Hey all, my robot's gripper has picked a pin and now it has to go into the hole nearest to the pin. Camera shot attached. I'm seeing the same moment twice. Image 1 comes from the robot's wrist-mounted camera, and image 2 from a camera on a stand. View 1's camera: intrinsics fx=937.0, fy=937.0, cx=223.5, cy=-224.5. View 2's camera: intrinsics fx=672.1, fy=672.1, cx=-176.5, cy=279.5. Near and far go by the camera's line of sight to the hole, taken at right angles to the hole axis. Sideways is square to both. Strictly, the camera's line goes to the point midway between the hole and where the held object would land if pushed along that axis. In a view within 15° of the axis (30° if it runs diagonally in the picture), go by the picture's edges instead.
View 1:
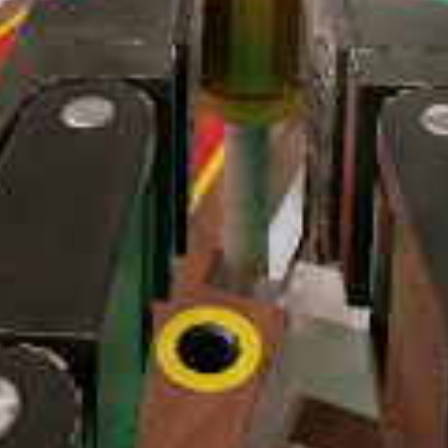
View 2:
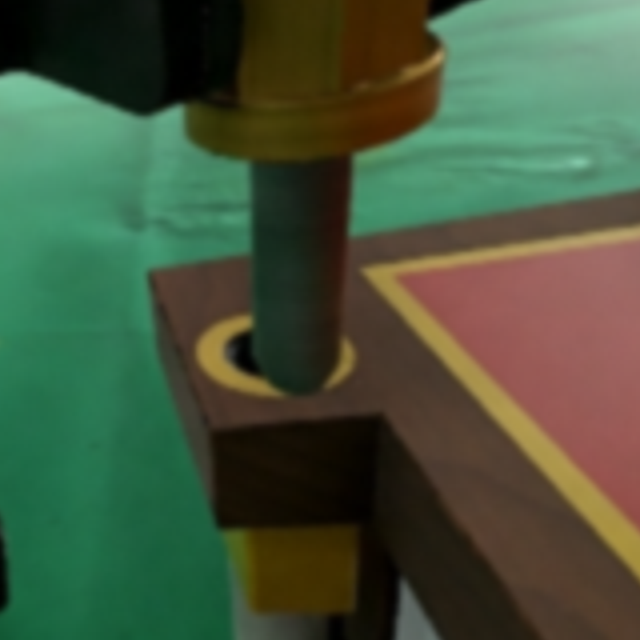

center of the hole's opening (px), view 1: (208, 347)
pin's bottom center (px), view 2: (295, 381)
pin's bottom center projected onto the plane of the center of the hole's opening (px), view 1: (243, 295)
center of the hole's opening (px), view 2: (271, 351)
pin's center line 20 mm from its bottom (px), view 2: (299, 169)
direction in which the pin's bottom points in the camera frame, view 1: [-0.02, 0.98, 0.17]
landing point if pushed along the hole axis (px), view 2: (295, 421)
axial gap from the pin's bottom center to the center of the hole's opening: 4.6 mm
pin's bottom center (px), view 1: (244, 265)
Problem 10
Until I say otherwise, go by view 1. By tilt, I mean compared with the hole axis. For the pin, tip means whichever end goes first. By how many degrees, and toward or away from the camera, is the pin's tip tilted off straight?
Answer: 2 degrees, toward the camera.
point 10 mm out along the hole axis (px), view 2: (268, 267)
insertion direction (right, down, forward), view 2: [0.32, 0.83, 0.45]
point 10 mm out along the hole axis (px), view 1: (209, 277)
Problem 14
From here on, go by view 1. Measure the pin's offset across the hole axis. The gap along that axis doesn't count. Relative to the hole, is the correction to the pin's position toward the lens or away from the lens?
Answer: Toward the lens
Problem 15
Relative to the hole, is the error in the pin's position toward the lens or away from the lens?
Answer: Away from the lens
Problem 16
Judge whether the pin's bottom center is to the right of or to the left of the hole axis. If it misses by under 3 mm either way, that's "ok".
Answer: right
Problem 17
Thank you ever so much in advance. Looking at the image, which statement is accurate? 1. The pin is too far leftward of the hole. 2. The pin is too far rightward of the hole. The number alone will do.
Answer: 2
